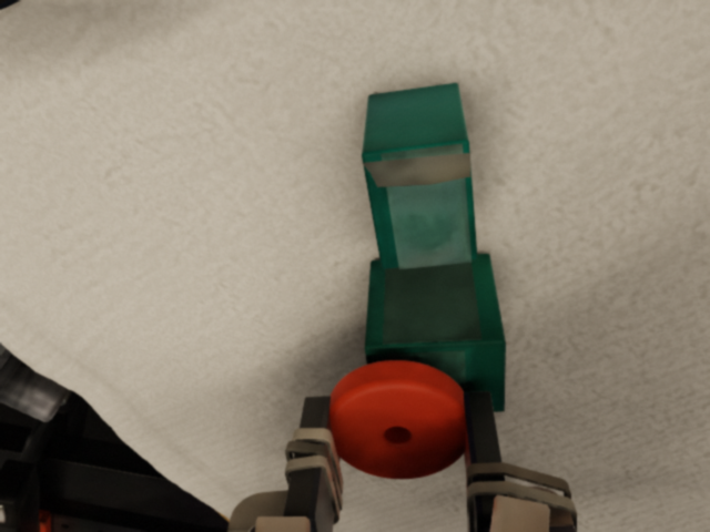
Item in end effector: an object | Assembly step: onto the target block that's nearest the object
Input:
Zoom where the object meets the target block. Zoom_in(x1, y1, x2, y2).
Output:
zoom_in(240, 122, 650, 532)
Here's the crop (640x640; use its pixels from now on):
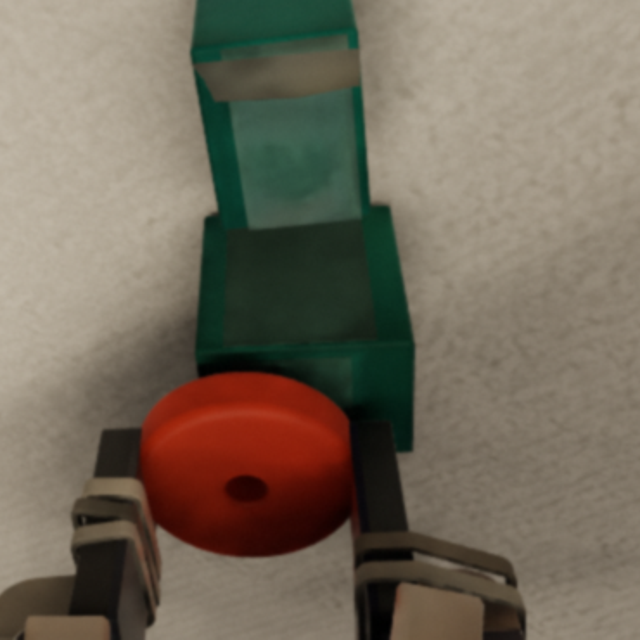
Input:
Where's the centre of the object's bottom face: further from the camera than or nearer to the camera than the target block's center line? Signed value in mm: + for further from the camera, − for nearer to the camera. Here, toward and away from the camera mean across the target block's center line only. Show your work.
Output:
Leading end at (247, 446), target block at (306, 409)
Gap along the axis ≈ 4.5 mm
Pushed straight on, it lands at (247, 426)
Its miss has a component of 15.9 px further from the camera
Scale that way ≈ 4.17 px/mm
Offset = 15.9 / 4.17 = 3.8 mm
=> 3.8
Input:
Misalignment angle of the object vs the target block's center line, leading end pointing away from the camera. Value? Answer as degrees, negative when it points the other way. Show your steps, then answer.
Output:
If it were straight, the object would be seen about 48° from end-on
It's seen about 48° from end-on
Its back end leans 48 - 48 = 0°
=> 0
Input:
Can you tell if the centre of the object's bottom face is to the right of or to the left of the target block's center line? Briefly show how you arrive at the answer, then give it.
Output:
Leading end at (247, 446), target block at (306, 409)
Gap along the axis ≈ 4.5 mm
Pushed straight on, it lands at (247, 426)
Its miss has a component of 59.7 px to the left
Scale that way ≈ 6.0 px/mm
Offset = 59.7 / 6.0 = 10.0 mm
=> Left
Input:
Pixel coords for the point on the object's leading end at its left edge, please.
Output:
(139, 446)
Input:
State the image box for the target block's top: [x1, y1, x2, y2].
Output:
[195, 346, 413, 466]
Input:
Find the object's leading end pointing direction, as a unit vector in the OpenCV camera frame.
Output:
[0.07, -0.58, 0.81]
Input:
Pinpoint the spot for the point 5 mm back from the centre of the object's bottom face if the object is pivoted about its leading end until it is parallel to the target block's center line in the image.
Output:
(247, 470)
